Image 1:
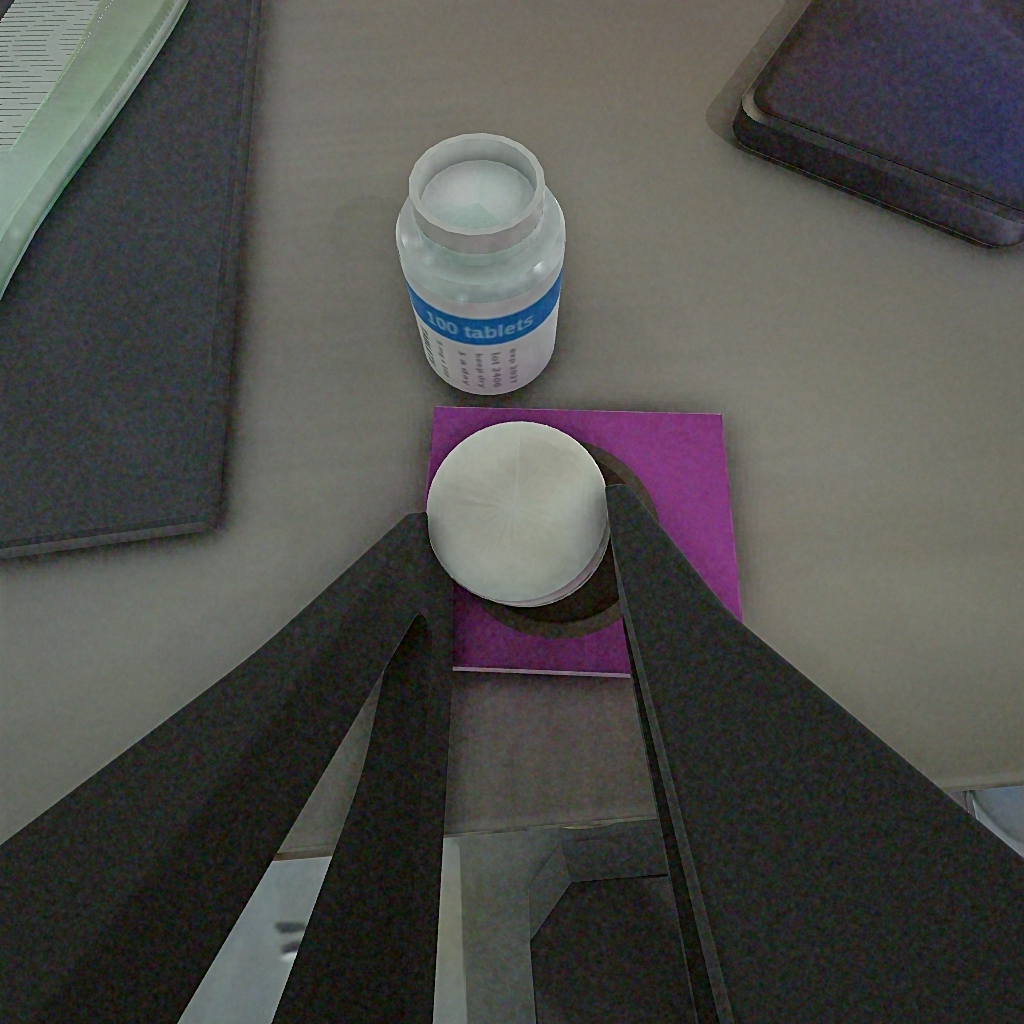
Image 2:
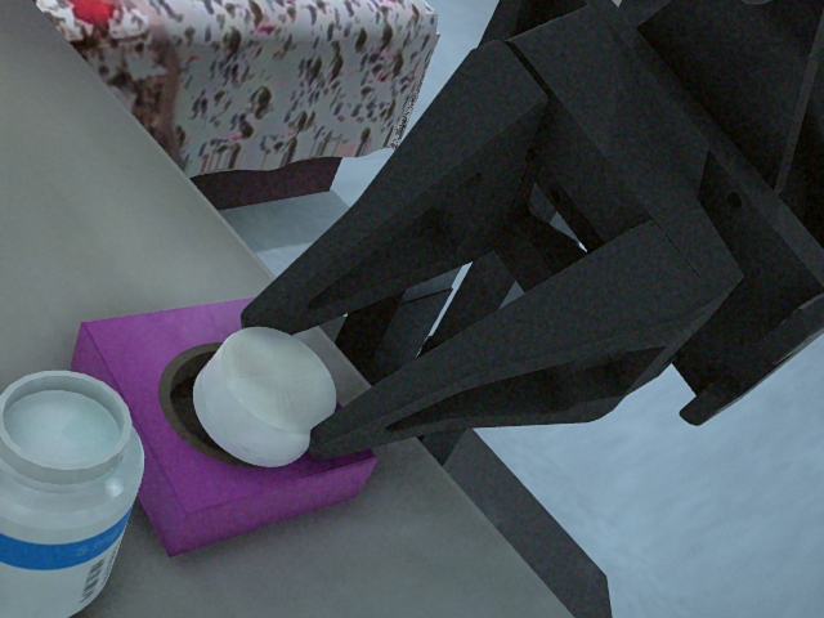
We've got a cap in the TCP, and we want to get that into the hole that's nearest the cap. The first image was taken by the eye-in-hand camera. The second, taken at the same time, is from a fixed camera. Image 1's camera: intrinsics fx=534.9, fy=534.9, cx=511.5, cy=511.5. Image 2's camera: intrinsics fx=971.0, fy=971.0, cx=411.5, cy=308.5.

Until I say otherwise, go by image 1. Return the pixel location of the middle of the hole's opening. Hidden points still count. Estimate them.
(555, 531)
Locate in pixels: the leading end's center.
(525, 522)
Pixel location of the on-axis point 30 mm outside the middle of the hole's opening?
(570, 455)
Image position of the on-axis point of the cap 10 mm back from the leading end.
(516, 510)
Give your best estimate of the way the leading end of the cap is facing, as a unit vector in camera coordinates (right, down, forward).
[0.17, 0.19, 0.97]
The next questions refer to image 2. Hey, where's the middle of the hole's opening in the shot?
(241, 401)
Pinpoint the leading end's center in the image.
(253, 410)
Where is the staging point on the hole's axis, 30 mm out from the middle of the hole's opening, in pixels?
(282, 300)
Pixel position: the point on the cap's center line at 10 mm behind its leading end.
(276, 382)
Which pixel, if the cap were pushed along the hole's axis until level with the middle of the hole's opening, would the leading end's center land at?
(250, 419)
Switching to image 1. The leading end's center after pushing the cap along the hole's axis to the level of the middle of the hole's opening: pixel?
(525, 527)
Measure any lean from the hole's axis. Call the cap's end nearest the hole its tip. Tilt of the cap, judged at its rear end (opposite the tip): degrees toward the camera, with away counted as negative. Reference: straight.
9°
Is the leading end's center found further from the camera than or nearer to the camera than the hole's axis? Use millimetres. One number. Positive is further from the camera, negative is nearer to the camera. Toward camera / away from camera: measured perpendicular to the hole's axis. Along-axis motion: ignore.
0
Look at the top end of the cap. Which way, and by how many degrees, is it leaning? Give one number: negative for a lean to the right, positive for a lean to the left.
+8°
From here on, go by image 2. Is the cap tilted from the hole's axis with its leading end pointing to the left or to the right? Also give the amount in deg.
12 degrees left
